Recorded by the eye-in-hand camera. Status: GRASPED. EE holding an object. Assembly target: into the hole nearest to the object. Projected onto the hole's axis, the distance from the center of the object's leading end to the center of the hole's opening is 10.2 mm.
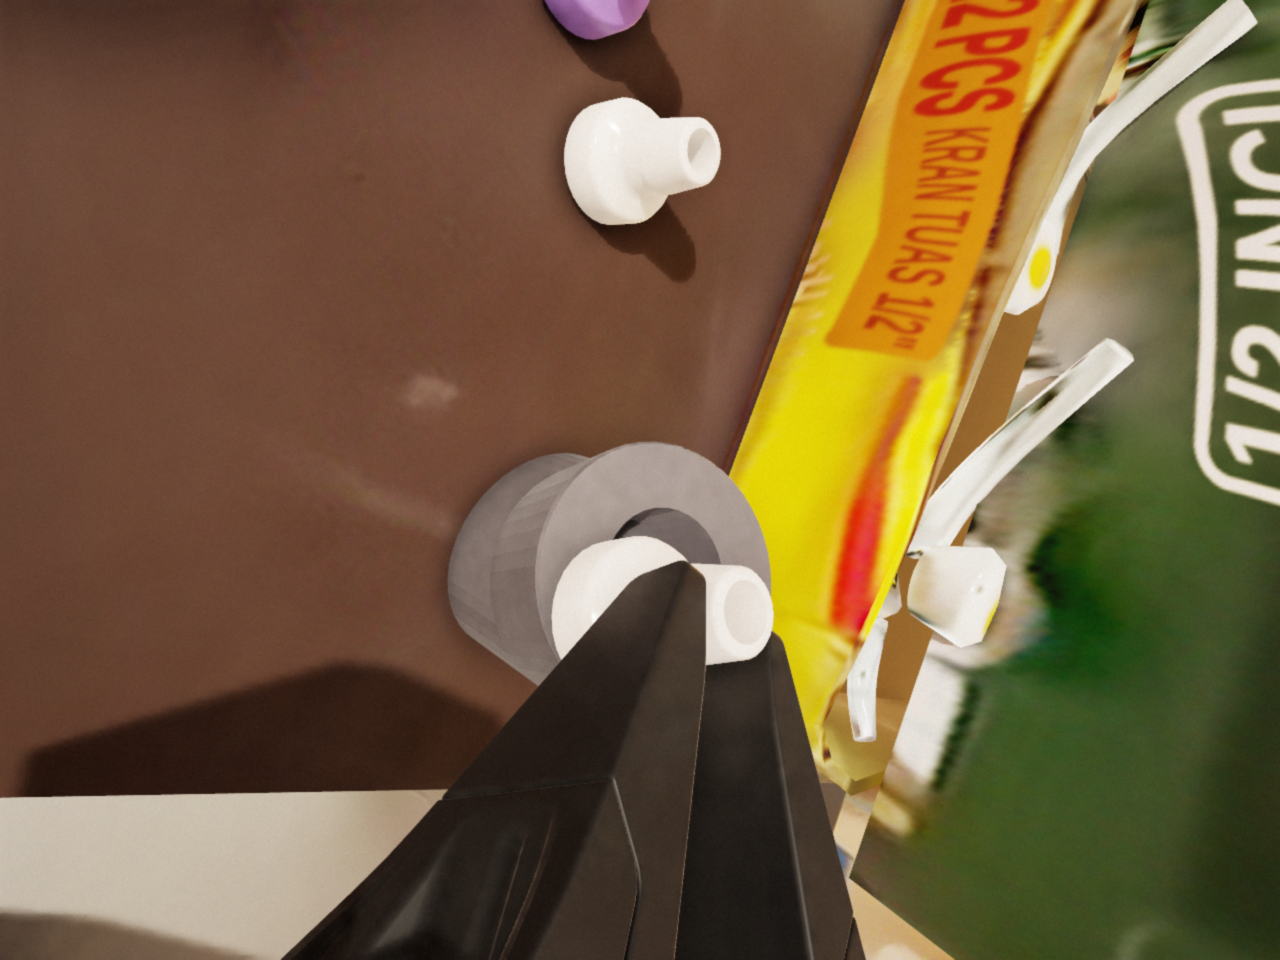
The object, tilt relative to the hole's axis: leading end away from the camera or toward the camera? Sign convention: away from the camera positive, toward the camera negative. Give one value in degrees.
-10
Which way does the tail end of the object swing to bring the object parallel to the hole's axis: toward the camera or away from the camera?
Toward
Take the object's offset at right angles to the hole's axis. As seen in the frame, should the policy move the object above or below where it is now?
Above
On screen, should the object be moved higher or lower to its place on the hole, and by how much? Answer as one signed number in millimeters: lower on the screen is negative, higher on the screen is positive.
+7 mm
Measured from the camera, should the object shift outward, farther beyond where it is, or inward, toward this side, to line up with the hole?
Outward
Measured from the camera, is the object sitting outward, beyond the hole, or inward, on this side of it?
Inward
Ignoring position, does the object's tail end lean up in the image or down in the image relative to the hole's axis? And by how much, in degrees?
1° up
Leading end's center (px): [613, 617]
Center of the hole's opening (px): [666, 576]
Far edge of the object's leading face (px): [670, 613]
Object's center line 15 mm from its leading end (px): [677, 614]
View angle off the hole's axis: 33°
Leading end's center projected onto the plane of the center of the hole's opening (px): [586, 617]
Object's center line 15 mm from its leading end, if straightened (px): [663, 617]
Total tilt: 10°
